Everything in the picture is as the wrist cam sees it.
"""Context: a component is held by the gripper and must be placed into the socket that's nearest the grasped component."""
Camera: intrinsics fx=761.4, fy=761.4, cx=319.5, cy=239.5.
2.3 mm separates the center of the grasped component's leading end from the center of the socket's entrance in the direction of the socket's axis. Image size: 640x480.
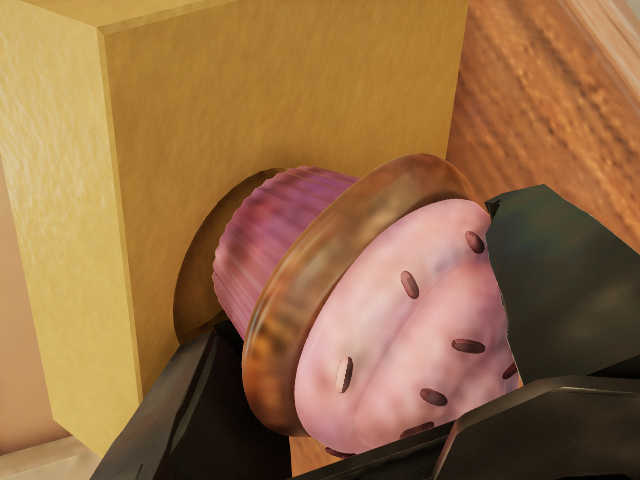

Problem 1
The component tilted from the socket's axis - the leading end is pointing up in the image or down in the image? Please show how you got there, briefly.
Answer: Leading end at (275, 239)
30 mm back along its center line: (397, 327)
If it were straight, that would be at (412, 305)
The difference has a component of 26.0 px down in the image
At about 6.13 px/mm, that's 26.0 / 6.13 = 4.2 mm
Its tail end leans asin(4.2 / 30) = 8° that way, so its leading end points up in the image
Answer: Up
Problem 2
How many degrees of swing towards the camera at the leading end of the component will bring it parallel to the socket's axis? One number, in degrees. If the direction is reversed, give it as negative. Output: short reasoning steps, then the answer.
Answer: Leading end at (275, 239)
30 mm back along its center line: (397, 327)
If it were straight, that would be at (412, 305)
The difference has a component of 2.0 px towards the camera
At about 2.35 px/mm, that's 2.0 / 2.35 = 0.9 mm
Its tail end leans asin(0.9 / 30) = 2° that way, so its leading end points away from the camera
Answer: 2
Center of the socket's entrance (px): (253, 269)
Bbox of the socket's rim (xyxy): [172, 167, 319, 366]
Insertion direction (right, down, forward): [-0.78, -0.37, 0.51]
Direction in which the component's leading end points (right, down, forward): [-0.70, -0.48, 0.53]
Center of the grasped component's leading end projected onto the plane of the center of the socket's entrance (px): (265, 234)
